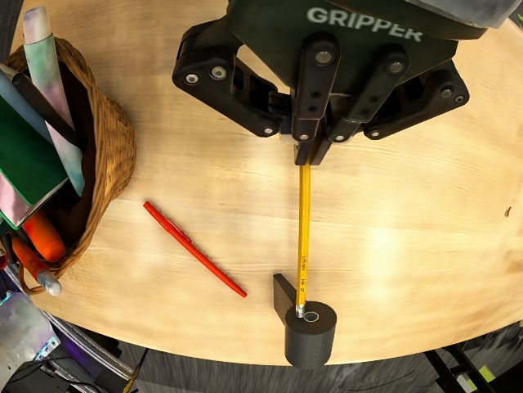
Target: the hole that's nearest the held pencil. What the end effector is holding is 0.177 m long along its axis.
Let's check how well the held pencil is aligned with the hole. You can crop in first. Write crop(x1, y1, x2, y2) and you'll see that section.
crop(260, 260, 360, 360)
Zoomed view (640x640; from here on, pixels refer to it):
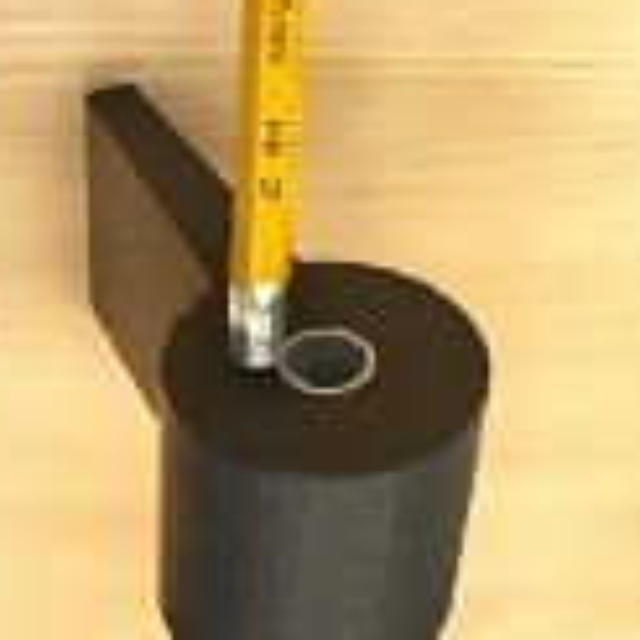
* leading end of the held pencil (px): (255, 349)
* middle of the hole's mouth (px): (326, 359)
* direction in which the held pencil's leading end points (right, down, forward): [0.02, 0.98, 0.22]
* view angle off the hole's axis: 47.9°
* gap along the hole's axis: 1.8 mm
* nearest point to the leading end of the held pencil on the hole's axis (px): (327, 350)
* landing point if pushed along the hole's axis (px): (255, 359)
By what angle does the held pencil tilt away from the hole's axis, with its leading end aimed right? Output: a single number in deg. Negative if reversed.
-0.8
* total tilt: 2.5°
